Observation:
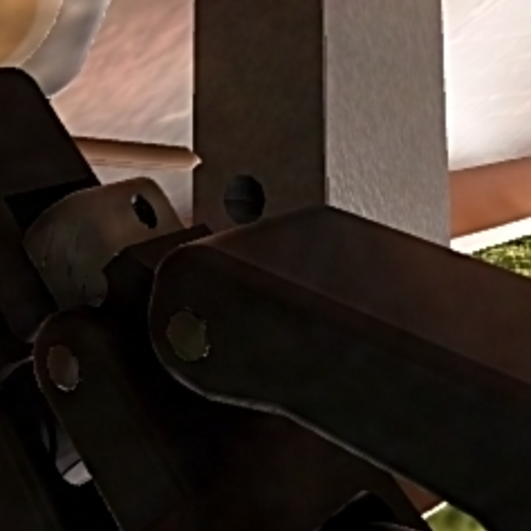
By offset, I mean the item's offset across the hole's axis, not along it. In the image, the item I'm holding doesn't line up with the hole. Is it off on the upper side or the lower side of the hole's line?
upper
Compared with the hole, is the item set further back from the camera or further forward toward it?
Further forward
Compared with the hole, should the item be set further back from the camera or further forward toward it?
Further back
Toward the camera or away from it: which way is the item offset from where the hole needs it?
Toward
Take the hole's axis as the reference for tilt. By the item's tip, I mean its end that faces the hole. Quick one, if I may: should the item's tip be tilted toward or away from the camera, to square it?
Away
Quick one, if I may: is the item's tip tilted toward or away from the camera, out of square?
Toward
